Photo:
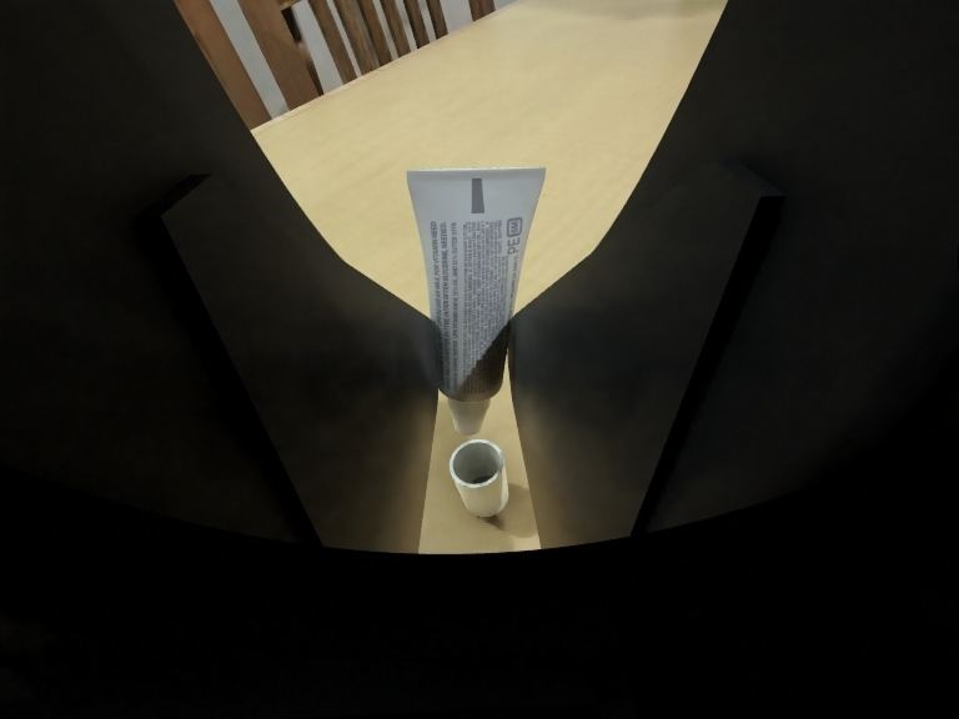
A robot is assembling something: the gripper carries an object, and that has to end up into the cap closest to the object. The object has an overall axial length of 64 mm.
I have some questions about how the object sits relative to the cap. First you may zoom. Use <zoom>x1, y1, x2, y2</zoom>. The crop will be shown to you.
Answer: <zoom>320, 350, 530, 560</zoom>
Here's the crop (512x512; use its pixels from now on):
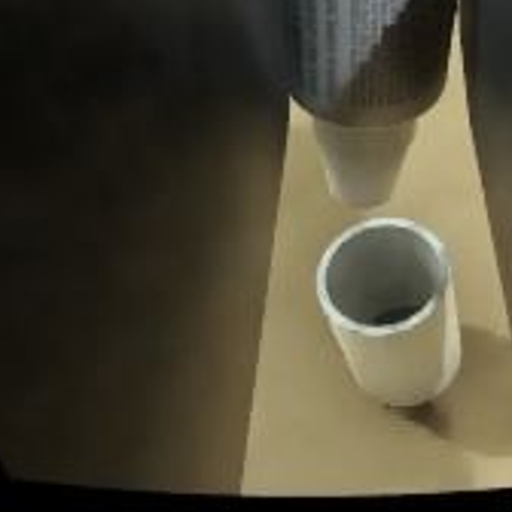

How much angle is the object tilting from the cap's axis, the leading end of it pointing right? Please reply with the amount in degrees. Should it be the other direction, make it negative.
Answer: -12

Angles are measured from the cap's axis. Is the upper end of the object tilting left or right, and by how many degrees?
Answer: Right, 12 degrees

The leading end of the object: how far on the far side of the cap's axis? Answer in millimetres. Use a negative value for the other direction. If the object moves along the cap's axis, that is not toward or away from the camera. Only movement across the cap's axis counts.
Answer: 2.5

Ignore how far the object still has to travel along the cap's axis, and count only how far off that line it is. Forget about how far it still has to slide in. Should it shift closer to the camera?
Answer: Yes

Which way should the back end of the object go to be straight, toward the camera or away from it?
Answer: Toward the camera, by 6°.

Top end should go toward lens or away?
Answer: toward

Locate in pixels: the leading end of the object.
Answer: x=362, y=189

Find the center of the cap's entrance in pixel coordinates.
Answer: x=382, y=274

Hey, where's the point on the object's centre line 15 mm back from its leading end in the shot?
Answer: x=366, y=81

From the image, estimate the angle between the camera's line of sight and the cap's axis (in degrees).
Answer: 33°

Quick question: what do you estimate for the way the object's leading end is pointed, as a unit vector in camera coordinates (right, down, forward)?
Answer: [-0.04, 0.79, 0.61]

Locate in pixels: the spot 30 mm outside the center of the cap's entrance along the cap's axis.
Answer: x=335, y=103

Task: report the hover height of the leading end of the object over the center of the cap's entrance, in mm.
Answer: 12.7 mm

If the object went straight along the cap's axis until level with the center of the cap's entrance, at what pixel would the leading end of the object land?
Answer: x=380, y=254

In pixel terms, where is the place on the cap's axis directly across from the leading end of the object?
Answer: x=364, y=209

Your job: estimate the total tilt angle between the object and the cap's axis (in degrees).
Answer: 13°
